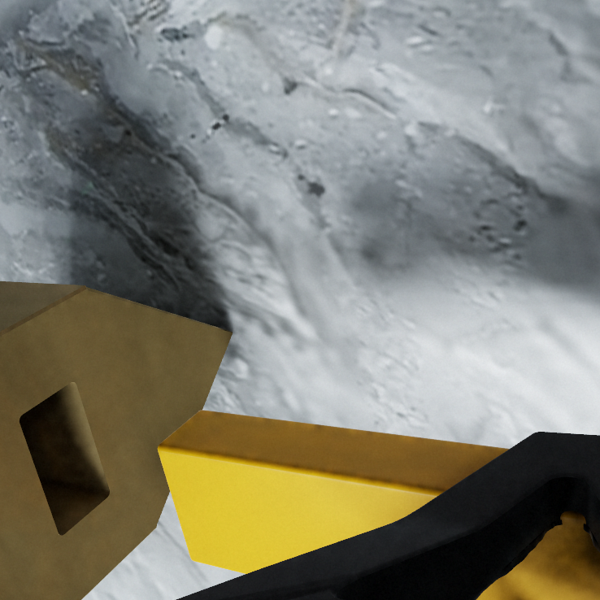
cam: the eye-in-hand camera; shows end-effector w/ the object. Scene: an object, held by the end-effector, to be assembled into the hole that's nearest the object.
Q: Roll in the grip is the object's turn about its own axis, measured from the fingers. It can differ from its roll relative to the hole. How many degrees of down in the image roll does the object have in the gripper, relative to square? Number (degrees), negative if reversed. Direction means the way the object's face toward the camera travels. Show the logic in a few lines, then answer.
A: Across its leading end, its midline runs from [177, 425] to [210, 540]
Square in the fingers, that would run from [178, 425] to [209, 541]
So it's rolled about 1° down in the image
Final answer: 1
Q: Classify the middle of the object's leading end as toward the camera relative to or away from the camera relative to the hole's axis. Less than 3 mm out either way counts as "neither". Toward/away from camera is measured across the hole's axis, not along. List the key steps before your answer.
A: Leading end at [194, 484], hole at [67, 458]
Gap along the axis ≈ 26.9 mm
Pushed straight in, it lands at [96, 465]
Its miss has a component of 29.7 px away from the camera
Scale that way ≈ 3.39 px/mm
Offset = 29.7 / 3.39 = 8.8 mm
Final answer: Away
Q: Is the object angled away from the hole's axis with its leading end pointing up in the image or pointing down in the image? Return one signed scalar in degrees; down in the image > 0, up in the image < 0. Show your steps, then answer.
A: Leading end at [194, 484]
50 mm back along its center line: [422, 526]
If it were straight, that would be at [424, 529]
The difference has a component of 2.4 px up in the image
At about 5.98 px/mm, that's 2.4 / 5.98 = 0.4 mm
Its tail end leans asin(0.4 / 50) = 0° that way
Final answer: 0
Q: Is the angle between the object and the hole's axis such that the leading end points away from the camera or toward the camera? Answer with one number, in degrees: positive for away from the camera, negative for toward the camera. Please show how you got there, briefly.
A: Leading end at [194, 484]
50 mm back along its center line: [422, 526]
If it were straight, that would be at [424, 529]
The difference has a component of 2.7 px toward the camera
At about 2.13 px/mm, that's 2.7 / 2.13 = 1.3 mm
Its tail end leans asin(1.3 / 50) = 1° that way, so its leading end points away from the camera
Final answer: 1
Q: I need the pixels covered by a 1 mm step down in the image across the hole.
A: 4.9
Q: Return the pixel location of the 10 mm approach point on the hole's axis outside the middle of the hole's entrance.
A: [103, 465]
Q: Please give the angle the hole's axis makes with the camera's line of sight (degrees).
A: 45 degrees
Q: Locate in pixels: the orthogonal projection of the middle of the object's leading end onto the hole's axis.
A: [167, 478]
